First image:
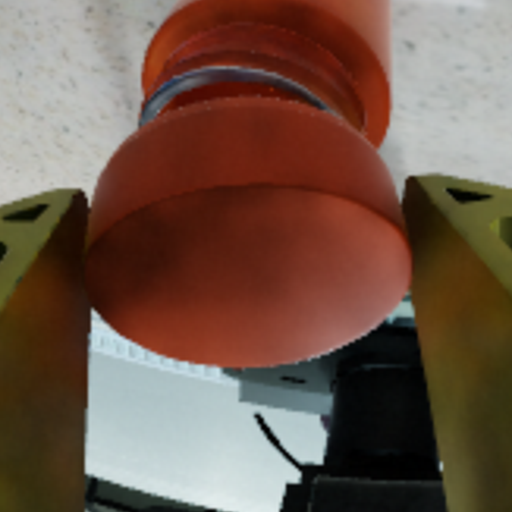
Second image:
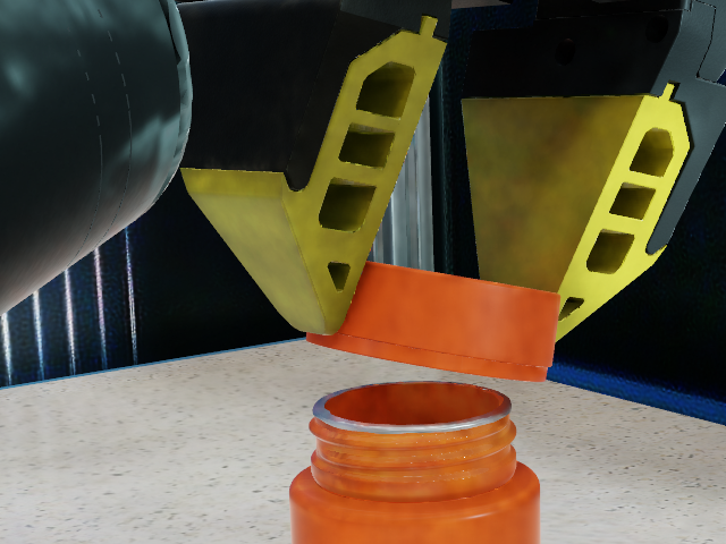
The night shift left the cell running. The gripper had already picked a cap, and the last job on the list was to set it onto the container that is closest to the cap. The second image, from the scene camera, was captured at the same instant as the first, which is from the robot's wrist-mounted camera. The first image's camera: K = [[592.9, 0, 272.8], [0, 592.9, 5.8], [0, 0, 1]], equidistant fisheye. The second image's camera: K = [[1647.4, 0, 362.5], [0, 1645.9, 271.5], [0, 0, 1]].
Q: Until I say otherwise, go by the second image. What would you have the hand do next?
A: Swing the cap's tail end 11° left and 9° closer to the camera, pivoting on its leading end. Move the cap 2.9 mm left. Then guide it straight on.
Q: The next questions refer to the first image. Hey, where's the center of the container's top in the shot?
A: [243, 164]
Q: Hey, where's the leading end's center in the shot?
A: [244, 210]
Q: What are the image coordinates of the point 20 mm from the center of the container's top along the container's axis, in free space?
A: [216, 249]
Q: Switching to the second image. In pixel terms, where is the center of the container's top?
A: [411, 402]
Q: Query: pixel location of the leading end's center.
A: [425, 360]
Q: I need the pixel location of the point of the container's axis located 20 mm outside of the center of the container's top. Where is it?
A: [409, 307]
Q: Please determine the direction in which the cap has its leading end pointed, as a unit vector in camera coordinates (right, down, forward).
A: [-0.17, 0.99, 0.00]
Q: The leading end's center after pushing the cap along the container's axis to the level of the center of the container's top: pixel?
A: [426, 402]
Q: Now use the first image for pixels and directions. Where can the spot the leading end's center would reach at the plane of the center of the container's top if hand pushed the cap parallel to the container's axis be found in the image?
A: [254, 174]
